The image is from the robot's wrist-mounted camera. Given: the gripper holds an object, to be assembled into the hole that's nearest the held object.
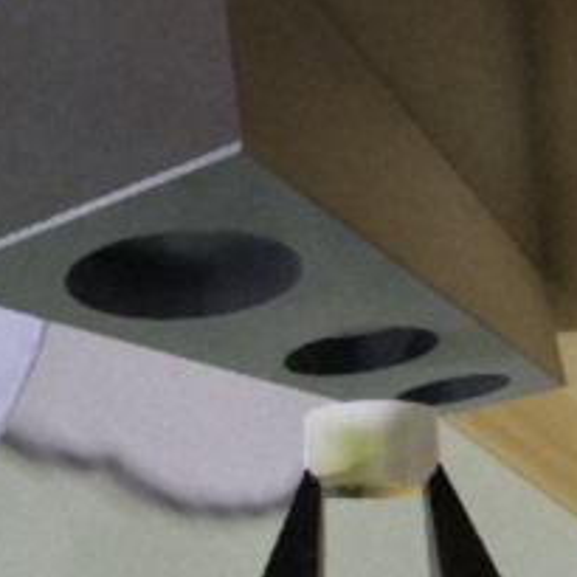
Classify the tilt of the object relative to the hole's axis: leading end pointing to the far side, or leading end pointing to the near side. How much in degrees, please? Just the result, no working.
Far side, 2 degrees
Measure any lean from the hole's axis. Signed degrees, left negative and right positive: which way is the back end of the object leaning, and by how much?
-7°
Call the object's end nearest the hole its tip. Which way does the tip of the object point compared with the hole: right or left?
Right
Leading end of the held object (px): (371, 416)
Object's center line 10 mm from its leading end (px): (373, 485)
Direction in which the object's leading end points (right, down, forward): [-0.04, -0.94, 0.35]
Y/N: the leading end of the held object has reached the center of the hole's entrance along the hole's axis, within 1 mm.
No
